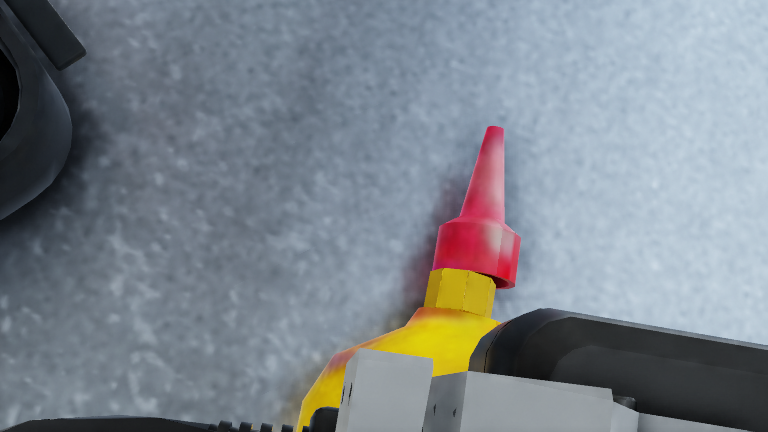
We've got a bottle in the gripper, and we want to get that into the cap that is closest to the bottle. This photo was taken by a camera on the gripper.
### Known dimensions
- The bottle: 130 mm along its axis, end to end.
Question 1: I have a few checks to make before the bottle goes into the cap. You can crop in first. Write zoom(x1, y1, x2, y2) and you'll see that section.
zoom(380, 200, 560, 380)
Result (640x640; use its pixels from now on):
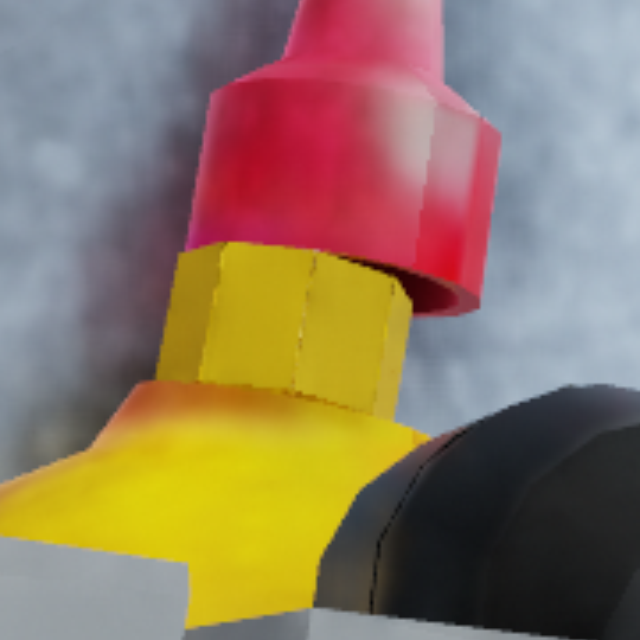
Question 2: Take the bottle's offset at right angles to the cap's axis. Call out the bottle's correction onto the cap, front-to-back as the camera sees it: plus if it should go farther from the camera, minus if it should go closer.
+6.0 mm
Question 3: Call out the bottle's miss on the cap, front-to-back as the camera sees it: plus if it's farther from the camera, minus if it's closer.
-6.0 mm
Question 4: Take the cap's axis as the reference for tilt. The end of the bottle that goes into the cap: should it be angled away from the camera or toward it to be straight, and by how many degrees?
Toward the camera, 4°
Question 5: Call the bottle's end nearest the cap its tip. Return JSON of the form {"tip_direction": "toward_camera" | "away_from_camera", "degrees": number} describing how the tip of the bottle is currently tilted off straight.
{"tip_direction": "away_from_camera", "degrees": 4}
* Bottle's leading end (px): [295, 279]
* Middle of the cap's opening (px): [333, 279]
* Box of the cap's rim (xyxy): [208, 245, 459, 311]
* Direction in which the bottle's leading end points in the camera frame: [0.19, -0.93, 0.31]
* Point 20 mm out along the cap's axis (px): [282, 579]
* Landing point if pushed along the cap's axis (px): [300, 255]
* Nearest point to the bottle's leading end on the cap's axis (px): [329, 303]
